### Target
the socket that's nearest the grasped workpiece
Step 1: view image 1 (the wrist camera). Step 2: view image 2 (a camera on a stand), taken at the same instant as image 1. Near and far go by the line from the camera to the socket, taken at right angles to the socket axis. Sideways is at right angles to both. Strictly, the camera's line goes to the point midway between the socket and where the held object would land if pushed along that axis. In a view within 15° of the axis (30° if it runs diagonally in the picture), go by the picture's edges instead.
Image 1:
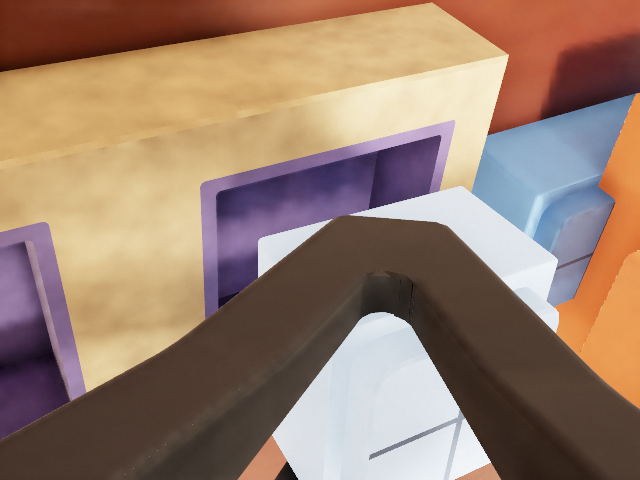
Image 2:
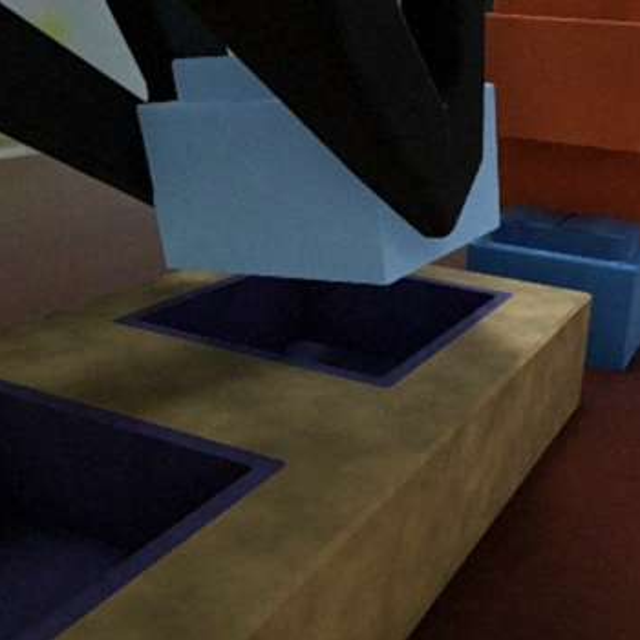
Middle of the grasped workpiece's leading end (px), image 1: [358, 302]
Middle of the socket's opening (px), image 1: [326, 257]
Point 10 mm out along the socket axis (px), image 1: [361, 301]
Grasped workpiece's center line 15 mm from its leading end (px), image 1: [417, 370]
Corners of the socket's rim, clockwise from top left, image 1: [215, 192], [442, 134], [404, 302], [219, 370]
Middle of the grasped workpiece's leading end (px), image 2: [344, 246]
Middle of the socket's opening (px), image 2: [331, 306]
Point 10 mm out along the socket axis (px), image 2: [330, 234]
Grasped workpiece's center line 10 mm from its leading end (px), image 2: [335, 169]
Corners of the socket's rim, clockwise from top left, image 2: [134, 319], [298, 257], [497, 295], [381, 378]
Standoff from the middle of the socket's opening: 8.6 mm
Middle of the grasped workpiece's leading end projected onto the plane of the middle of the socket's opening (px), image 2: [345, 307]
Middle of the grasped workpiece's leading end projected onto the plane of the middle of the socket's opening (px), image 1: [328, 264]

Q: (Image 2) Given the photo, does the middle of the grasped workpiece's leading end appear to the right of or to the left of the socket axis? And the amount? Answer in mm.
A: 1.8 mm right

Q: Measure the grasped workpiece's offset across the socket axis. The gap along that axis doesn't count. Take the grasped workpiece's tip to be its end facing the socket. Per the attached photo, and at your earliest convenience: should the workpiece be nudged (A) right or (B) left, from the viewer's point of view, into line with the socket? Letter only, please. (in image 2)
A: B

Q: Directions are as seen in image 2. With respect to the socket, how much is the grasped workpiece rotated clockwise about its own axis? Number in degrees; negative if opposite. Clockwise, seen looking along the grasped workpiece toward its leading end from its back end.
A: +1

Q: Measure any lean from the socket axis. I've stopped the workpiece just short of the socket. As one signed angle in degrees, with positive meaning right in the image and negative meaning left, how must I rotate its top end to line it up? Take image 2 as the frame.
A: 6°

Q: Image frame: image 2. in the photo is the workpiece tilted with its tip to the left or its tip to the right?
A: right

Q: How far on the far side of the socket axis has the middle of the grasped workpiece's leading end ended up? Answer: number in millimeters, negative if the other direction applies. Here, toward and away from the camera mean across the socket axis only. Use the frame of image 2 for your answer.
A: -0.5

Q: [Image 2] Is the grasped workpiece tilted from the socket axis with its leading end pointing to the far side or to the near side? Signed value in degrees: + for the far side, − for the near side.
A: -3

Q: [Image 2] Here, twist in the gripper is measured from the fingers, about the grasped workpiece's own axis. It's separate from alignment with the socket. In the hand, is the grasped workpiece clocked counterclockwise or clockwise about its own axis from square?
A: Clockwise

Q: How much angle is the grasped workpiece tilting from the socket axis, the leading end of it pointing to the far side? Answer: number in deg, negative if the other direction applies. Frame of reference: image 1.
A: +6

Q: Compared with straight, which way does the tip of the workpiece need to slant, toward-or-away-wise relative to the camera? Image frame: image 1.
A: Toward the camera
